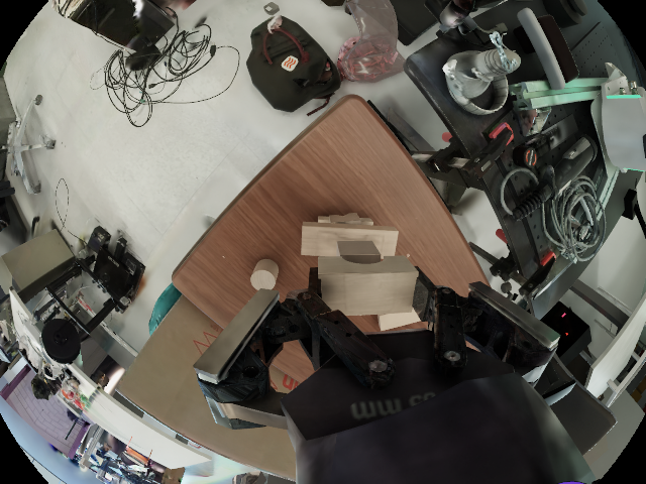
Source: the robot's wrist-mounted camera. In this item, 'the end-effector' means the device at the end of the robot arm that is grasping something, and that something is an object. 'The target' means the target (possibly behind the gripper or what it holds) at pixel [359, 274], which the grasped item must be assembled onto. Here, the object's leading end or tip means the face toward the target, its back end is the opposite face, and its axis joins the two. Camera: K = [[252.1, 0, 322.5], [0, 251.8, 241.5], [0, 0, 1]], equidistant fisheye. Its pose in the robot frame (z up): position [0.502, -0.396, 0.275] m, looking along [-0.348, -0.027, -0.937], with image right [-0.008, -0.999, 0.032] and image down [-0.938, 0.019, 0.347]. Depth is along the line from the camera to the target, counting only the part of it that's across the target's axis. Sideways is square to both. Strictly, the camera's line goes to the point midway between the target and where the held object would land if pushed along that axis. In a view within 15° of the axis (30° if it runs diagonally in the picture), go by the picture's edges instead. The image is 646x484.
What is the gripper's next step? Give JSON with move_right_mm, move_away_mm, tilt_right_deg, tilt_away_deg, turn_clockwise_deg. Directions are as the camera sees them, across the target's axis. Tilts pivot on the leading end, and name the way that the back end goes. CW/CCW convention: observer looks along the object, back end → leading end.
{"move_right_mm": -0.8, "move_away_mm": 0.2, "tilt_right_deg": -1, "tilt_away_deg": 3, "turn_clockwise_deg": -1}

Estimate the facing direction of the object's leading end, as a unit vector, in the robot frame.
[-0.06, -0.01, -1.00]

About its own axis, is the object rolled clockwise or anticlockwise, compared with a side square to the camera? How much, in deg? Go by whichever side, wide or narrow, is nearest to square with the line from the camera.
clockwise, 22.6 degrees

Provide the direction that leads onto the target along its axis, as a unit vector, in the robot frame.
[0.00, 0.00, -1.00]

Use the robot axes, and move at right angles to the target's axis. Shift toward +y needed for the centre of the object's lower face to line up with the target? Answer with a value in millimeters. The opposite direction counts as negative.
1
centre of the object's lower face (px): [361, 275]
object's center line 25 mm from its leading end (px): [367, 292]
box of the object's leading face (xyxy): [317, 255, 404, 294]
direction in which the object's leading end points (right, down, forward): [-0.02, -0.29, 0.96]
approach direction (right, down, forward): [-0.03, -0.35, 0.94]
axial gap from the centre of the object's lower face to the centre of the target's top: 3 mm
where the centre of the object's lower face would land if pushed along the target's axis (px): [360, 273]
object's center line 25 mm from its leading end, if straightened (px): [368, 293]
